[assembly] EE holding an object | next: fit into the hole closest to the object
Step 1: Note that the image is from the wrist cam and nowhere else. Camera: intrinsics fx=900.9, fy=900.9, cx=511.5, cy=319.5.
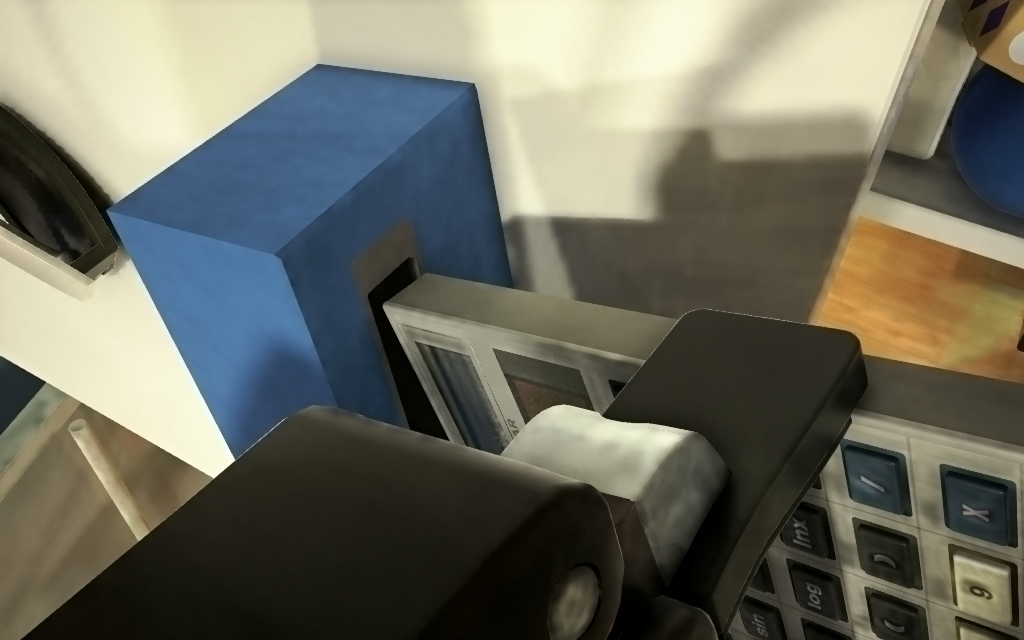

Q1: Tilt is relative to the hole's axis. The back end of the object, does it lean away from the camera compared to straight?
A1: No
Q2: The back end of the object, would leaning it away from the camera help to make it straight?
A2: Yes
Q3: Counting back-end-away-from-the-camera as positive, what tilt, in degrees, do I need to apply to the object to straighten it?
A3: 14 degrees
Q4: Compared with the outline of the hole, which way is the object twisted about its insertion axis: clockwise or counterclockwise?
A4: It's twisted counterclockwise.
